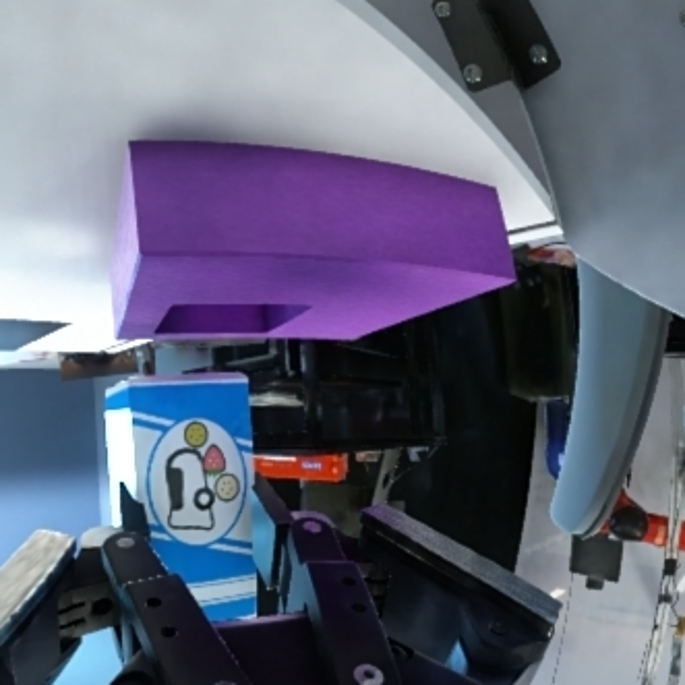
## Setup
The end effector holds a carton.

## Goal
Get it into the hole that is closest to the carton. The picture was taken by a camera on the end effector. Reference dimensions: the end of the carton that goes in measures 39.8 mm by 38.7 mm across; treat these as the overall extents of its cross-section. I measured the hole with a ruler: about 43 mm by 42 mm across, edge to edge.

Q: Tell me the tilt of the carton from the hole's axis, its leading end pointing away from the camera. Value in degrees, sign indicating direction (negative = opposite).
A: -1
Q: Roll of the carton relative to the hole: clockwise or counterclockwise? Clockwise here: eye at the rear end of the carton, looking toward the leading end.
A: clockwise
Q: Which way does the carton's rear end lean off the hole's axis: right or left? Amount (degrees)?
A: right, 1 degree
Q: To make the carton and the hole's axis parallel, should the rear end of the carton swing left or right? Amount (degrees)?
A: left, 1 degree
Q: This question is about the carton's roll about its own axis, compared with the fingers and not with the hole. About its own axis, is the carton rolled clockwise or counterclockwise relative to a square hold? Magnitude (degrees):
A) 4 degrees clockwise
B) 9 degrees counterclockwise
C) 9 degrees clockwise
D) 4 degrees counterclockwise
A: C
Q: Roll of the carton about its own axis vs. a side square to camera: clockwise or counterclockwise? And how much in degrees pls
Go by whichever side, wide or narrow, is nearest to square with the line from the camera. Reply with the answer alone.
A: clockwise, 18 degrees
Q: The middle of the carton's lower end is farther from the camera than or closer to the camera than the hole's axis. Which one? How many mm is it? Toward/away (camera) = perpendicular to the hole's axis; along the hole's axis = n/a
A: Can't tell exactly from this view: probably between 9.0 mm farther and 22.0 mm farther. A closer look or another angle would help.
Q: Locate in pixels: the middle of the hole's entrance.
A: (227, 320)
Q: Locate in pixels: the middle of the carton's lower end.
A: (171, 380)
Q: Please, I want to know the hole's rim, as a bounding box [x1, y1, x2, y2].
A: [152, 303, 317, 334]
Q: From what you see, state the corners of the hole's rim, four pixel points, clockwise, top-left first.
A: (172, 303), (317, 305), (267, 333), (152, 334)
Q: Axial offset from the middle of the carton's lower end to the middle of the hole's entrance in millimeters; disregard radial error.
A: 16.6 mm
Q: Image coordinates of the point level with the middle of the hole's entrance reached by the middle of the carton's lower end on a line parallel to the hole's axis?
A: (168, 330)
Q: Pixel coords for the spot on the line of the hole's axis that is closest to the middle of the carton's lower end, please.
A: (231, 373)
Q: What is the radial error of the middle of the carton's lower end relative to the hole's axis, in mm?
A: 22.3 mm
